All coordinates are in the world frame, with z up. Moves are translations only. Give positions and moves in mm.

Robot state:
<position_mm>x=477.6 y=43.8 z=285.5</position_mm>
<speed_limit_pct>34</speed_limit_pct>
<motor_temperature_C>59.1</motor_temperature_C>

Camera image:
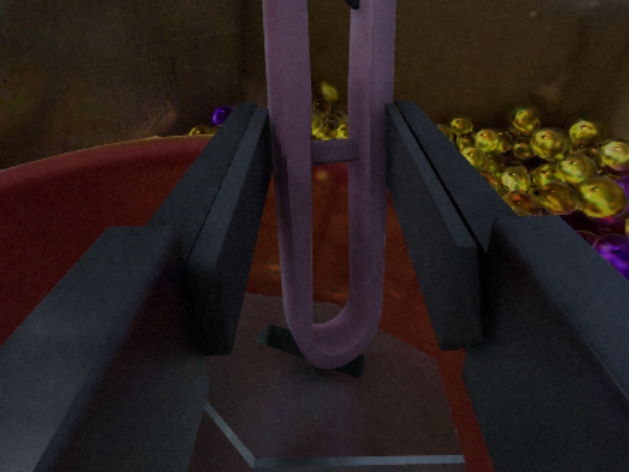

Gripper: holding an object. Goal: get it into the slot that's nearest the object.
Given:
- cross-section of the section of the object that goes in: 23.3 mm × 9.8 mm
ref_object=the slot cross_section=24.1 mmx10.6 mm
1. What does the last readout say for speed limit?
34%
